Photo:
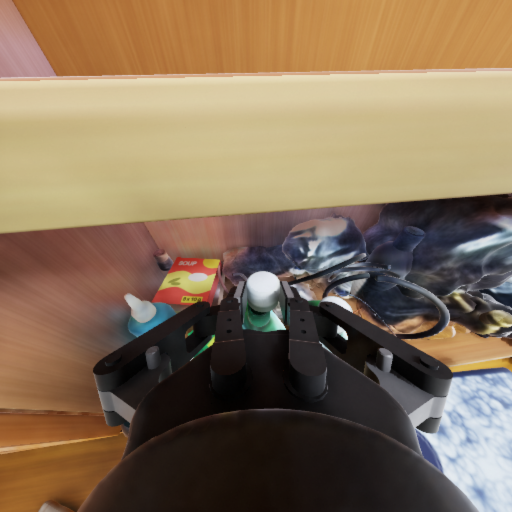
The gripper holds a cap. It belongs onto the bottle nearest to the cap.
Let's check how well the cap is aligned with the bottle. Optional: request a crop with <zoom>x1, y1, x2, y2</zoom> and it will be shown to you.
<zoom>200, 250, 300, 350</zoom>
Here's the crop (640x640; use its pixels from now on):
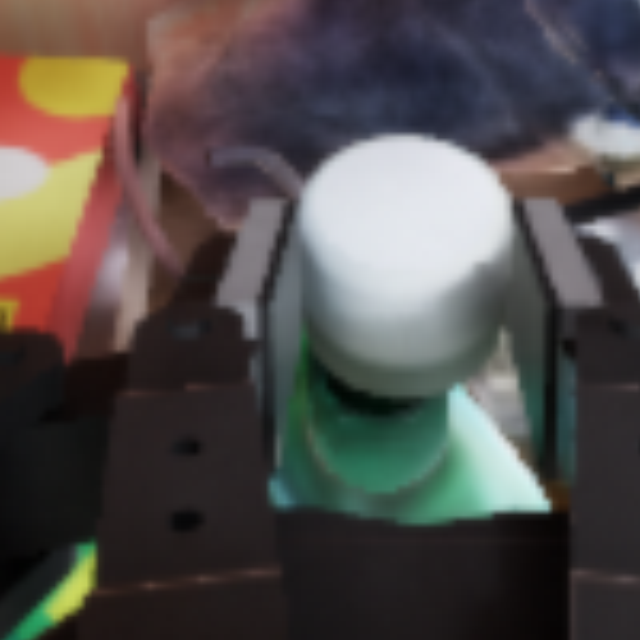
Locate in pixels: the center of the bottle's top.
(378, 359)
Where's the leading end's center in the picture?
(403, 310)
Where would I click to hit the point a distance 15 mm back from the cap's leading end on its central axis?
(403, 244)
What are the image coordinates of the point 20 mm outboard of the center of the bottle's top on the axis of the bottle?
(377, 288)
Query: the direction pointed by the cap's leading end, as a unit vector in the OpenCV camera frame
[0.02, 0.79, 0.61]
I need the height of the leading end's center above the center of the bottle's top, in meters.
0.002 m
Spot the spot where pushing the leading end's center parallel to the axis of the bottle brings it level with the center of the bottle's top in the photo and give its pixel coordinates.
(403, 317)
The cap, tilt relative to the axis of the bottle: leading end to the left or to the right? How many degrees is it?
0°
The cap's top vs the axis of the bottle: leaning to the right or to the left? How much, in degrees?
0°
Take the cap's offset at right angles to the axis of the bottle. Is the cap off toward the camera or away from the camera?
away from the camera
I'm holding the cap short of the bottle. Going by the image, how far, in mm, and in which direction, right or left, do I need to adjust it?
4 mm, left
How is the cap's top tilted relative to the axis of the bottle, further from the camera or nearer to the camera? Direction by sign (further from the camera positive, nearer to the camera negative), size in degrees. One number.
+8
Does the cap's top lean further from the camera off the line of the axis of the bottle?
Yes
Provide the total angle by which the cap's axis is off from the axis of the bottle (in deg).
8°
